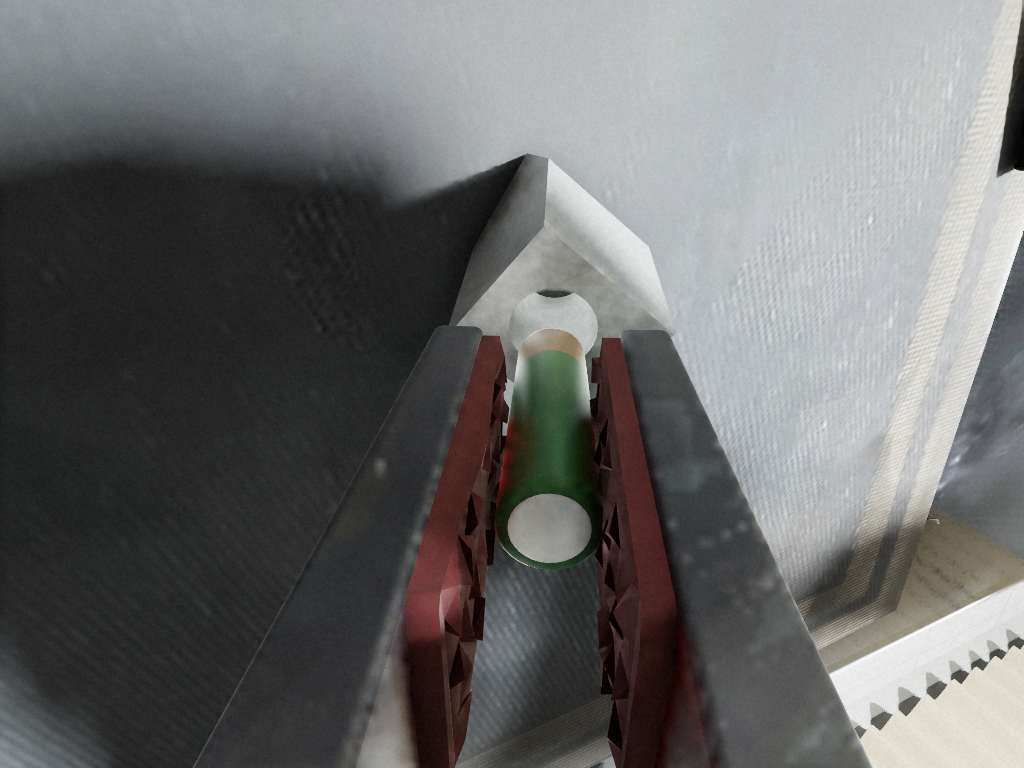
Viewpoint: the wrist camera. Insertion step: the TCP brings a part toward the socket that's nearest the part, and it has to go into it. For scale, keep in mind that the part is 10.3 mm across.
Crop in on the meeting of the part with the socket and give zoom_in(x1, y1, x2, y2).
zoom_in(370, 250, 730, 610)
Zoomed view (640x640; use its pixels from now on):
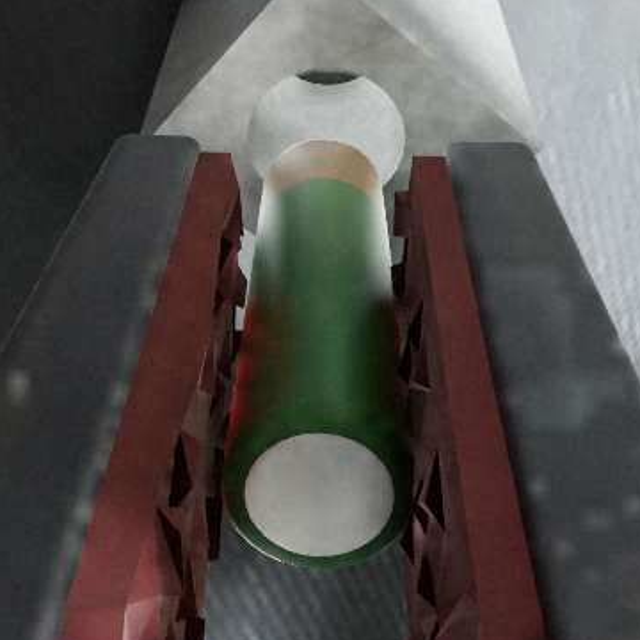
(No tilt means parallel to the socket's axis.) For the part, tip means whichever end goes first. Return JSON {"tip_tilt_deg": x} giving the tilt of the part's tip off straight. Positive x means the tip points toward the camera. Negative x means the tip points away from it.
{"tip_tilt_deg": -10}
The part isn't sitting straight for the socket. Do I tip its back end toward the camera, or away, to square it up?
Away
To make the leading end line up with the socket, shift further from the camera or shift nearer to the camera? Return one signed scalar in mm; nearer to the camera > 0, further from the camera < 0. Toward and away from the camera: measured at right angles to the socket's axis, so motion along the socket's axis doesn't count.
2.2
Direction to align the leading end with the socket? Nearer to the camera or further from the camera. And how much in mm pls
2.2 mm nearer
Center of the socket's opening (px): [325, 141]
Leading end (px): [322, 187]
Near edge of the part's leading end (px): [323, 133]
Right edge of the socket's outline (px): [405, 142]
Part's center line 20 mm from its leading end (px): [321, 288]
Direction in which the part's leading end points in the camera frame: [0.06, -0.40, 0.91]
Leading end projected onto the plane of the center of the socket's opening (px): [323, 161]
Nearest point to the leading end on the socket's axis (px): [325, 166]
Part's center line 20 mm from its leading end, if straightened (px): [318, 328]
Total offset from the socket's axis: 2.2 mm
